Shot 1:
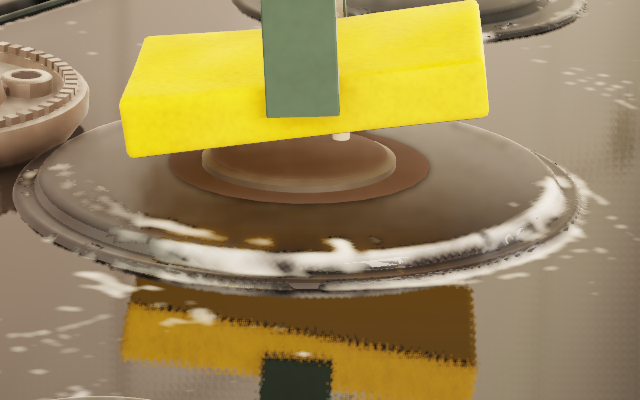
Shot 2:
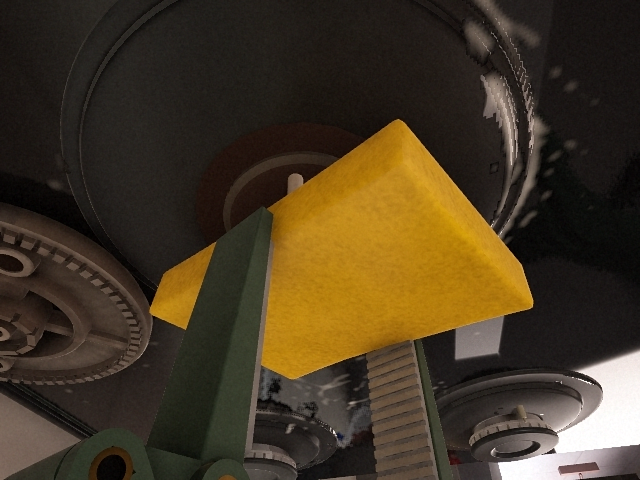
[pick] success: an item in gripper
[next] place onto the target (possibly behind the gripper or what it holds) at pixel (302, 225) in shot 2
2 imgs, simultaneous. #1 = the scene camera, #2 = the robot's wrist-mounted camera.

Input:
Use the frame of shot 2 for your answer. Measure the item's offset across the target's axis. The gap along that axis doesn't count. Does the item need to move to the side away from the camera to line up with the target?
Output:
No
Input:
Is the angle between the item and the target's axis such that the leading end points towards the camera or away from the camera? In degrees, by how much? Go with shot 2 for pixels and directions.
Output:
6 deg towards
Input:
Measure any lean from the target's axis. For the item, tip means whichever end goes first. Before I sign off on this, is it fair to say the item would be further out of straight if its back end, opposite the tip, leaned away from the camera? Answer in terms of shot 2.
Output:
Yes
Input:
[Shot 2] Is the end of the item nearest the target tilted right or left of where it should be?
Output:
right
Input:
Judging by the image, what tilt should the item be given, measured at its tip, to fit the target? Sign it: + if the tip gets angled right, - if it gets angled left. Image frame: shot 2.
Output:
-6°
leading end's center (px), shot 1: [312, 104]
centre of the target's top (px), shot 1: [299, 152]
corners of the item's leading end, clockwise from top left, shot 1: [153, 91], [483, 52], [488, 119], [128, 160]
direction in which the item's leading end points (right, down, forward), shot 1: [0.13, 0.94, 0.31]
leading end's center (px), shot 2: [330, 267]
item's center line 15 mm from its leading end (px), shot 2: [328, 299]
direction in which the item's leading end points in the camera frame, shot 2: [0.07, -0.76, 0.65]
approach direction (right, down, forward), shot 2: [-0.04, -0.69, 0.73]
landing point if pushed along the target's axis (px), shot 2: [327, 232]
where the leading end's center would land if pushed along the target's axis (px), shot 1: [311, 162]
